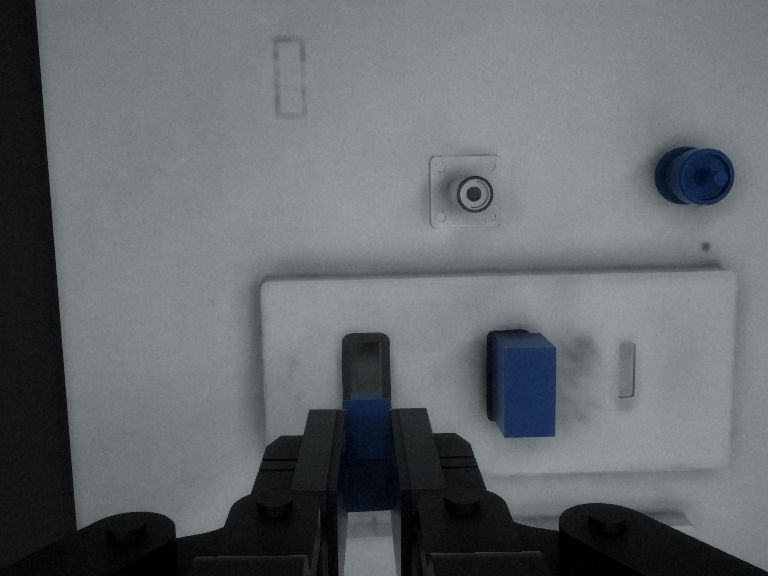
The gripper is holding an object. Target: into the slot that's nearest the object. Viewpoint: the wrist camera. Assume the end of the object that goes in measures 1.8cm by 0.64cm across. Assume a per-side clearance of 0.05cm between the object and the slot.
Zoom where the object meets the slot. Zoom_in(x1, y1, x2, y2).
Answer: zoom_in(270, 290, 480, 500)
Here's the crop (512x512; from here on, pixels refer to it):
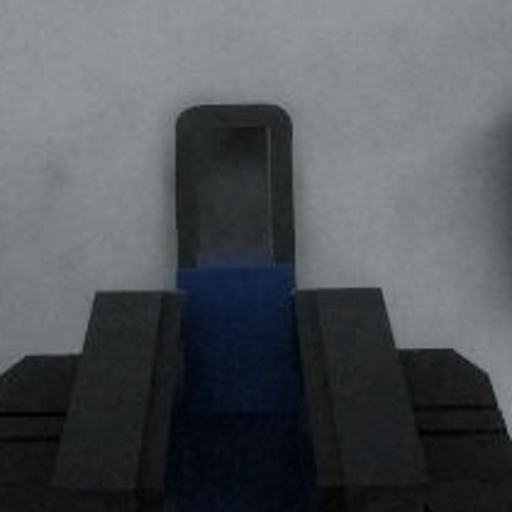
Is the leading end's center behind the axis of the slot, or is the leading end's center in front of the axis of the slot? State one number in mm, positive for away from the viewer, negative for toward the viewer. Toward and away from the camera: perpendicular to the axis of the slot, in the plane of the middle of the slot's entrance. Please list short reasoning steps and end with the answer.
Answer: Leading end at [239, 350], slot at [235, 220]
Gap along the axis ≈ 32.8 mm
Pushed straight in, it lands at [232, 244]
Its miss has a component of 23.9 px away from the viewer
Scale that way ≈ 9.67 px/mm
Offset = 23.9 / 9.67 = 2.5 mm
So: 2.5
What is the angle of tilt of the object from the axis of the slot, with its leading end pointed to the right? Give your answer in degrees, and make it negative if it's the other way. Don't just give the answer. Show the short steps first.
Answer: Leading end at [239, 350]
20 mm back along its center line: [241, 440]
If it were straight, that would be at [246, 436]
The difference has a component of 5.2 px to the left
At about 13.34 px/mm, that's 5.2 / 13.34 = 0.4 mm
Its rear end leans asin(0.4 / 20) = 1° that way, so its leading end points to the right
So: 1
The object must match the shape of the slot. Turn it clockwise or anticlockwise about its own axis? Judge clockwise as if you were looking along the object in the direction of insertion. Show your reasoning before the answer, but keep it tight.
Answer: Across its leading end, its midline runs from [202, 352] to [277, 348]
Matched to the slot, that would run from [201, 351] to [277, 349]
So it's rolled about 2° anticlockwise
So: clockwise
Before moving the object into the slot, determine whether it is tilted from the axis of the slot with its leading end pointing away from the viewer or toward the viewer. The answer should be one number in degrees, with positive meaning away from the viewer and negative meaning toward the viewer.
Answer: -1
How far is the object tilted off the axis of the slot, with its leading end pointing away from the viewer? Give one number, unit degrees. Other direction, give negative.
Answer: -1
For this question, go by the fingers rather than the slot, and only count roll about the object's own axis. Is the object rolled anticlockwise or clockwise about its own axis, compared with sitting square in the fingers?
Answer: anticlockwise
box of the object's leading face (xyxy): [196, 245, 282, 452]
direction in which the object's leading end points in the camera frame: [-0.02, -0.17, 0.99]
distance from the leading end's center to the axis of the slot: 2.5 mm
